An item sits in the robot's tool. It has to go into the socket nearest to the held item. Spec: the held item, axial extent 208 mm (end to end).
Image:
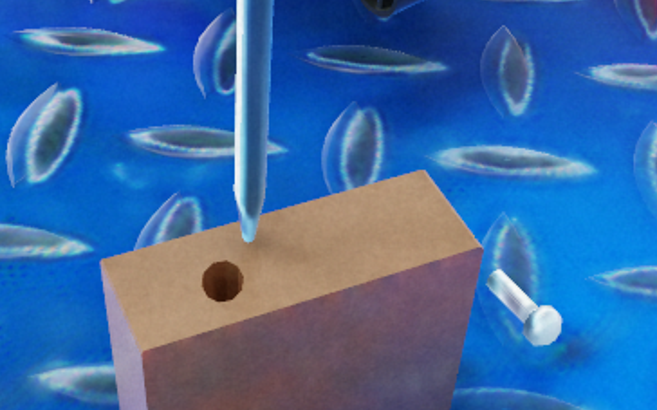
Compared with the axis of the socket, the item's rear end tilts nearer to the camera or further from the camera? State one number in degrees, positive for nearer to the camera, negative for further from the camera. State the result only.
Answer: 0
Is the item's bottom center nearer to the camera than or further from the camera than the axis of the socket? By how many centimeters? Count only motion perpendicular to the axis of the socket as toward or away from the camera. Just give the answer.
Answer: 0.81 cm further
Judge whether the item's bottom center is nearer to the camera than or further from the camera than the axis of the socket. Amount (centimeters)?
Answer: 0.81 cm further
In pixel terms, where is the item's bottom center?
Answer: [248, 236]
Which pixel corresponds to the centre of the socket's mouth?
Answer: [222, 281]
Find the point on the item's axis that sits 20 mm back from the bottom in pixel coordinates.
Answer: [248, 123]
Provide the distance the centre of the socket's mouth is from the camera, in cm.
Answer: 15.4 cm
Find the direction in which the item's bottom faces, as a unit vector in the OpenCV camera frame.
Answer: [-0.04, 0.69, 0.73]
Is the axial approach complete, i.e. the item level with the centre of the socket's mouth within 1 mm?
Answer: yes
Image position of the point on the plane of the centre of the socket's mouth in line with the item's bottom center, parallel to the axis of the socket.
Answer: [248, 237]
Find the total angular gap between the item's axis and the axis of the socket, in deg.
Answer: 0
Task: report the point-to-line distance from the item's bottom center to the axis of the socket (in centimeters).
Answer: 0.89
